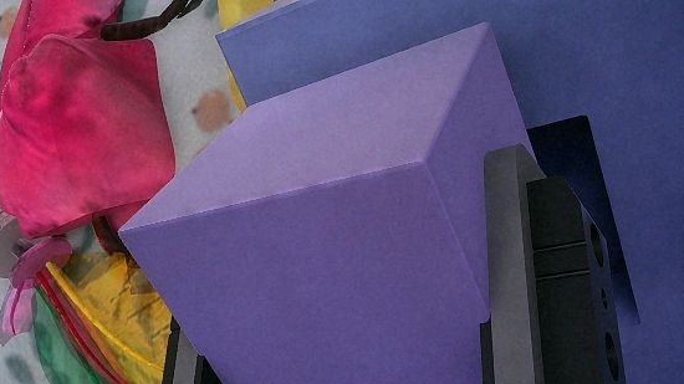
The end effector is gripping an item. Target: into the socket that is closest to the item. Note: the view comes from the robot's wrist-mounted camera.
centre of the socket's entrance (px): (491, 250)
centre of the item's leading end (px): (406, 180)
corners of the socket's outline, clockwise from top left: (347, 176), (586, 113), (644, 327), (420, 353)
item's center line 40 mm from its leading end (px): (344, 301)
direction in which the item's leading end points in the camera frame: [0.38, -0.54, 0.75]
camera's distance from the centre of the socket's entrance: 16.7 cm
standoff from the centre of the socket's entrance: 14.9 mm
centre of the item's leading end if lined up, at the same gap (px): (483, 285)
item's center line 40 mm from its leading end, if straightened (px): (353, 285)
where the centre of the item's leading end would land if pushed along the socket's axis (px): (420, 152)
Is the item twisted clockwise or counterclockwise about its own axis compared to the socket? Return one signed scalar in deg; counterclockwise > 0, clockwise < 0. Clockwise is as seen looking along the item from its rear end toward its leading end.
1
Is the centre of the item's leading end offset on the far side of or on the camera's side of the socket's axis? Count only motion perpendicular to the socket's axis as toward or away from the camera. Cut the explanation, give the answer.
camera's side
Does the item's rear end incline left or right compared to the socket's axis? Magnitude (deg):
left, 1°
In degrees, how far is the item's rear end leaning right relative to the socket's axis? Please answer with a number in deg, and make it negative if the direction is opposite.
-1
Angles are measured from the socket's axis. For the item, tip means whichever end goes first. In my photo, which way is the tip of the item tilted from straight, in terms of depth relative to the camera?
Toward the camera
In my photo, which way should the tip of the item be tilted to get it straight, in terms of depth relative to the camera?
Away from the camera
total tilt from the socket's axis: 6°
